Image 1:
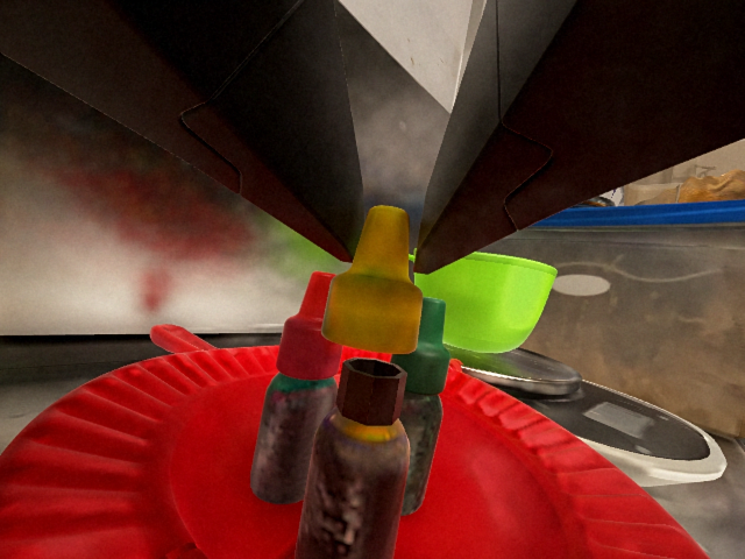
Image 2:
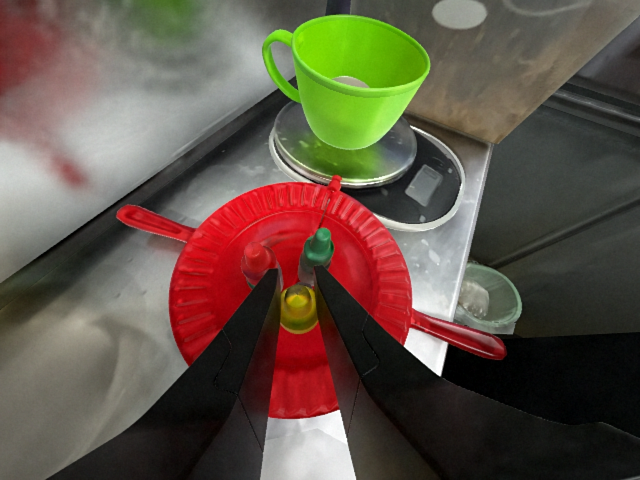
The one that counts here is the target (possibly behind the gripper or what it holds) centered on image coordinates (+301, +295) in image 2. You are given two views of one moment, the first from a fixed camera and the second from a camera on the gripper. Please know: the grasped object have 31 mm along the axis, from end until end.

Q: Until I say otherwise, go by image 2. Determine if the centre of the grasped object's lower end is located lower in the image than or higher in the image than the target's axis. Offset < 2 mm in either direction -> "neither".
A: lower
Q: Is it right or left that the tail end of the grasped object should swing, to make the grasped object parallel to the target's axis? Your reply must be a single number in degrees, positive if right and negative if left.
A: 1
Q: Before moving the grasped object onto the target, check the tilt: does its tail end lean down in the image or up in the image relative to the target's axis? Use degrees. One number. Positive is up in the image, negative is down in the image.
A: 2
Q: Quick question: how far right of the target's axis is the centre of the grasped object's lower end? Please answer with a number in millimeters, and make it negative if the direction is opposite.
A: -0.7
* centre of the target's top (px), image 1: (375, 367)
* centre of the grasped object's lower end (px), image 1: (367, 343)
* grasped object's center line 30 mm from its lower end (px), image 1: (389, 212)
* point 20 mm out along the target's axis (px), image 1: (388, 289)
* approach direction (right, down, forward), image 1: [-0.17, 0.99, 0.00]
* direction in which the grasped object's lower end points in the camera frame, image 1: [-0.16, 0.99, -0.04]
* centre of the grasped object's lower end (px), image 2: (299, 312)
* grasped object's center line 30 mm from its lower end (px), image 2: (297, 296)
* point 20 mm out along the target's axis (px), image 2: (301, 286)
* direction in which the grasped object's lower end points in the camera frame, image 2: [-0.07, 0.50, 0.86]
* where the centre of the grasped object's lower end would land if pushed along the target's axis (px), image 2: (299, 314)
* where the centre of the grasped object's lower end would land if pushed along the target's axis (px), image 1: (362, 377)
